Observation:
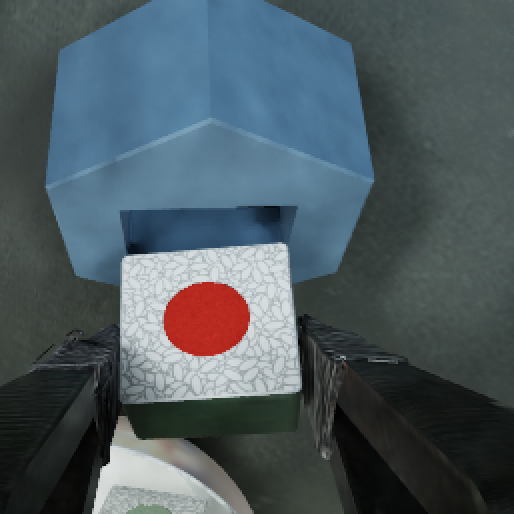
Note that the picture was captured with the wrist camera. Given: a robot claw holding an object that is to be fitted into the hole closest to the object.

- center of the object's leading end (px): [207, 275]
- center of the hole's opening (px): [207, 235]
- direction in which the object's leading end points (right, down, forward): [0.01, -0.83, 0.56]
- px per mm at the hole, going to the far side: 2.2
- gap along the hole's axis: 8.0 mm
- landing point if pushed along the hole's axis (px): [206, 246]
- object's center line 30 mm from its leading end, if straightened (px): [210, 395]

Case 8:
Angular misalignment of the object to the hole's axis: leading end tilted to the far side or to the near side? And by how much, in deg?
far side, 7°

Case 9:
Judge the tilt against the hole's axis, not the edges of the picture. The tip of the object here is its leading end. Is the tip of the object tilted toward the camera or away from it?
away

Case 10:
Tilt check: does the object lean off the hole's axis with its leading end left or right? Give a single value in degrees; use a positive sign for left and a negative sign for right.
0

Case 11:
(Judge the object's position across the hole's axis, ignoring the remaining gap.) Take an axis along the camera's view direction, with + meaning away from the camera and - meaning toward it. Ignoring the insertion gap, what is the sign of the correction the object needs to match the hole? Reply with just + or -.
-

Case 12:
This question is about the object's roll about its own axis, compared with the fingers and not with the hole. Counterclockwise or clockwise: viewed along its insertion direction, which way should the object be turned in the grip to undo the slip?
It should be turned clockwise in the grip.

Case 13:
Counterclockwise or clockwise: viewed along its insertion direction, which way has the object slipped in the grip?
It has slipped counterclockwise in the grip.

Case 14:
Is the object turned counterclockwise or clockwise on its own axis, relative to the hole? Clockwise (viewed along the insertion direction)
counterclockwise

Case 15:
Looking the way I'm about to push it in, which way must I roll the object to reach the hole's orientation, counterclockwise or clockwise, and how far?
Clockwise, 5°.
